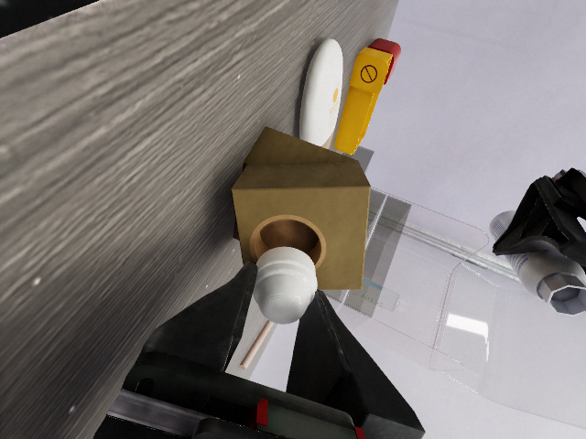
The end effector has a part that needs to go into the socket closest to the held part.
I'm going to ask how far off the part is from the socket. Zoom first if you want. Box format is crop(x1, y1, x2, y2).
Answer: crop(190, 190, 350, 350)
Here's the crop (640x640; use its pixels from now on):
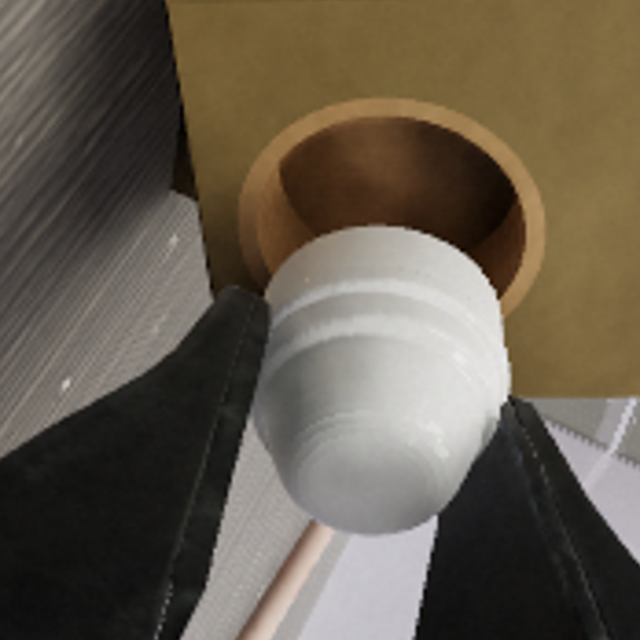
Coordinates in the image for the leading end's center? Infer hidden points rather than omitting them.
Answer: (381, 323)
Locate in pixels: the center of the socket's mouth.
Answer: (390, 234)
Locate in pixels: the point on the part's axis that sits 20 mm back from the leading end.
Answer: (372, 424)
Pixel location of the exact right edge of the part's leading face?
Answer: (499, 336)
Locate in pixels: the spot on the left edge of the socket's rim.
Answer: (256, 216)
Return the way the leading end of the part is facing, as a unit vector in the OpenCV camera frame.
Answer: [0.04, -0.48, 0.88]
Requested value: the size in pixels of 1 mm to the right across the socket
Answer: 7.3
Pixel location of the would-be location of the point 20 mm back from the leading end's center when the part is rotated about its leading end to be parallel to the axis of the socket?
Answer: (368, 422)
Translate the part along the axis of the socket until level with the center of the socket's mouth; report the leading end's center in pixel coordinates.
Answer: (382, 315)
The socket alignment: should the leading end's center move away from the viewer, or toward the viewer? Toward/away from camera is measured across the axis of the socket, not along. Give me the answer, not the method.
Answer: toward
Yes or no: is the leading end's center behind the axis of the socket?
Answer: yes
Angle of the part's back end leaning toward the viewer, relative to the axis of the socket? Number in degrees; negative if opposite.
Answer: -0.6
